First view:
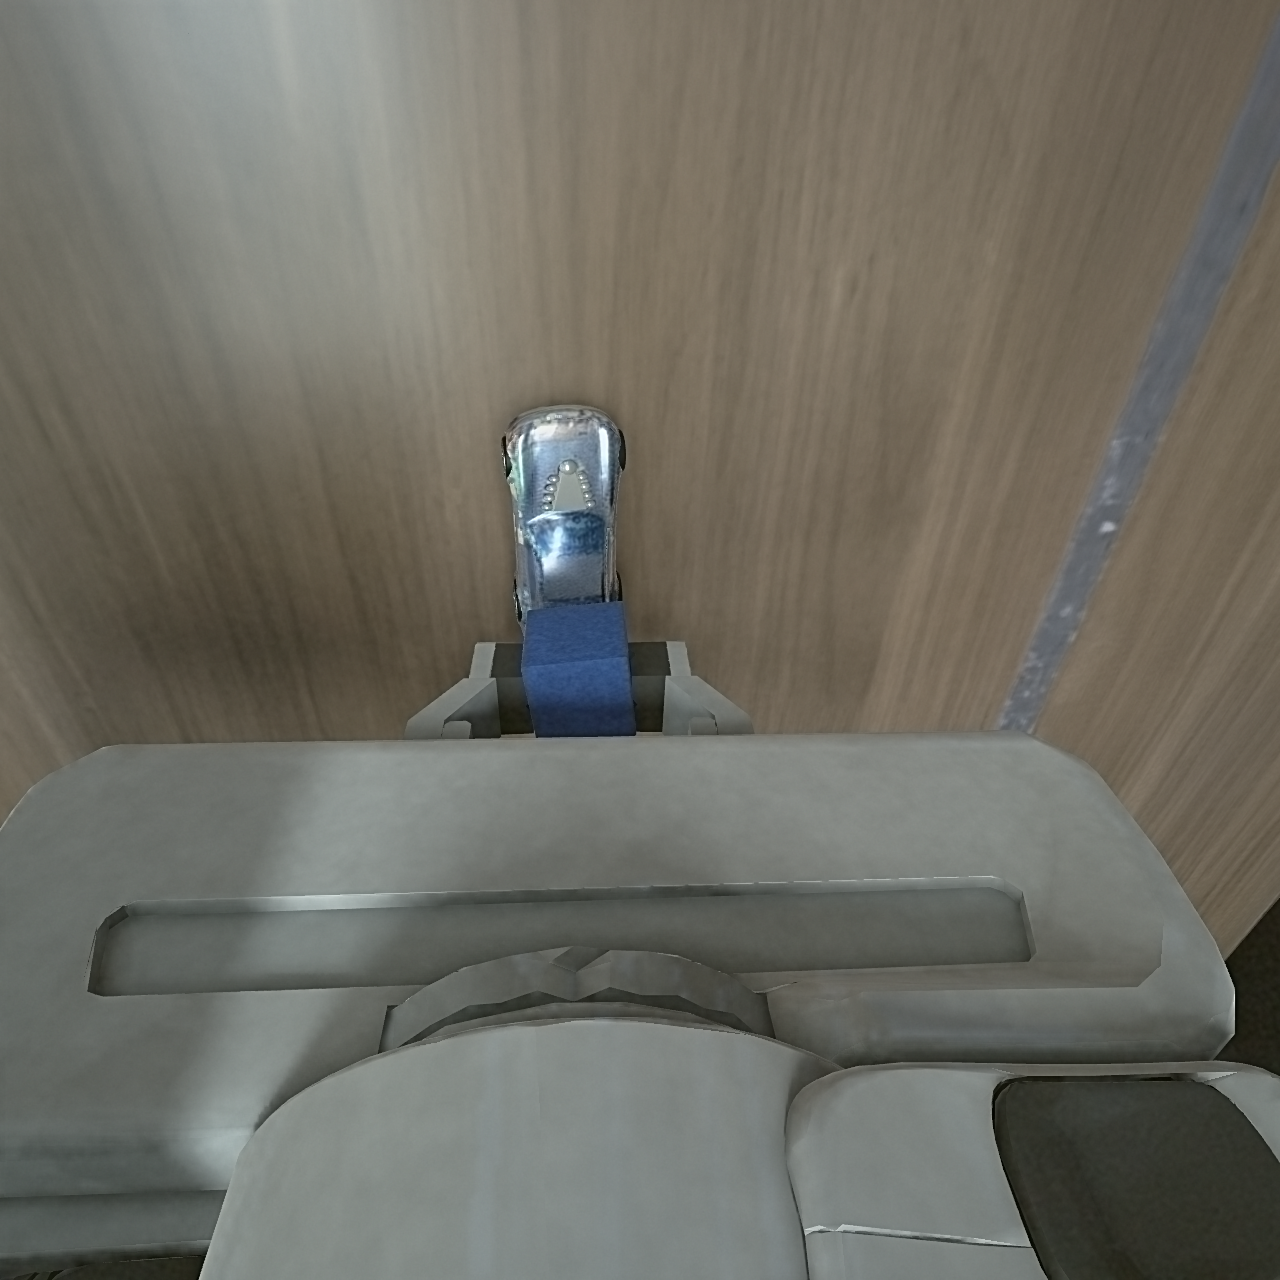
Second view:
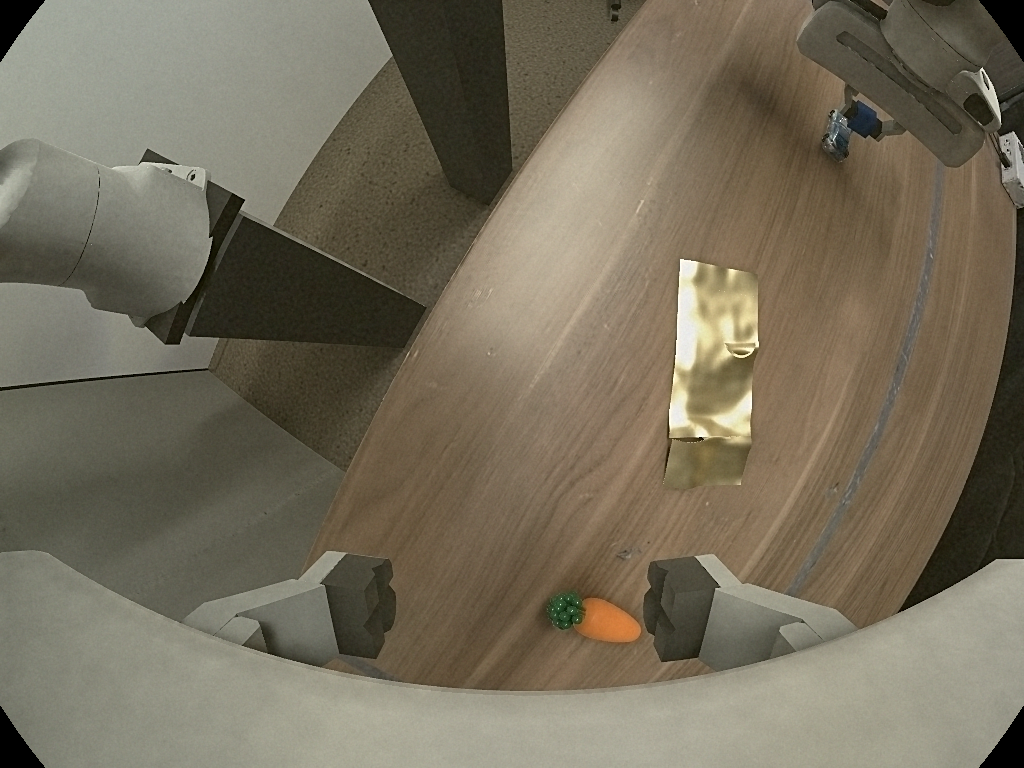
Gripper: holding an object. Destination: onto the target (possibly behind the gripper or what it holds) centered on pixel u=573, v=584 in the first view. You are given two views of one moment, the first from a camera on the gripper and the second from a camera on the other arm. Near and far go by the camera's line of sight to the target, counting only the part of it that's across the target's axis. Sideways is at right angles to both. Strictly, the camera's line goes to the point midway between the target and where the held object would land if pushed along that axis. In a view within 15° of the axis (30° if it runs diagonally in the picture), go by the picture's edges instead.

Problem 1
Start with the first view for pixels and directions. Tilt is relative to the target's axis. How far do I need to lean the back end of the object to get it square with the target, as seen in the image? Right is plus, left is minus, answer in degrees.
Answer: 9°

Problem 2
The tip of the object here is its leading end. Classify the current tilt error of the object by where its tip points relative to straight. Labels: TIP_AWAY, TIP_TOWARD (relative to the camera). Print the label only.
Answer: TIP_AWAY

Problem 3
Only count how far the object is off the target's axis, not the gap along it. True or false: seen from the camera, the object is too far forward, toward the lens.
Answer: False

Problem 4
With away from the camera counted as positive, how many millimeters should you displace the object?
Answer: -1.6 mm

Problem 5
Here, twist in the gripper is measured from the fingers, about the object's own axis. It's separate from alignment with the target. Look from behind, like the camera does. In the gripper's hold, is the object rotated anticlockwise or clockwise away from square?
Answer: It's rotated anticlockwise by 7 degrees.

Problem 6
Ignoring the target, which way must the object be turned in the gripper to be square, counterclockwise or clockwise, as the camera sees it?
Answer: It must be turned clockwise in the gripper.

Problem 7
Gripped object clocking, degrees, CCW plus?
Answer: +7°

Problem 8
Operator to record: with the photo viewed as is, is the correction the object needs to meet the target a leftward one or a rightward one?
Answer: Rightward

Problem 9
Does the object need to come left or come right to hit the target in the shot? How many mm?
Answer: Right, 2.3 mm

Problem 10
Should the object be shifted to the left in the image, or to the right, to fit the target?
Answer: It should be shifted to the right.
